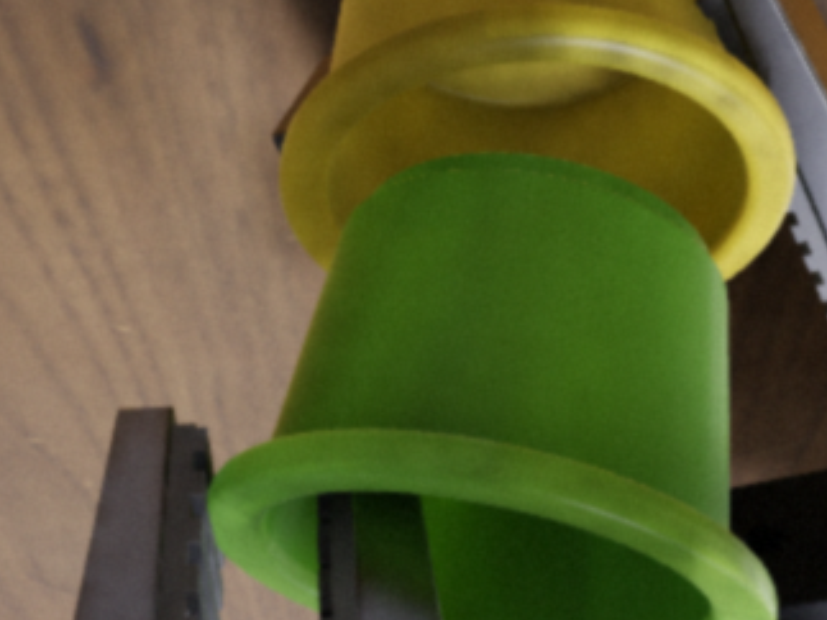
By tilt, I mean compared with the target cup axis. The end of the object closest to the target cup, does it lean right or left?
It leans right.

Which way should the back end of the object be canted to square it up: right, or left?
It should be canted right.

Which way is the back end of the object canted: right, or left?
It's canted left.

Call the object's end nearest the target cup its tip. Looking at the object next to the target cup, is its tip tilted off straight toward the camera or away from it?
Its tip is tilted off toward the camera.

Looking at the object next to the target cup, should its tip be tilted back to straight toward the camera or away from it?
Its tip should be tilted back away from the camera.

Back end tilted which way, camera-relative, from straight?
Away from the camera.
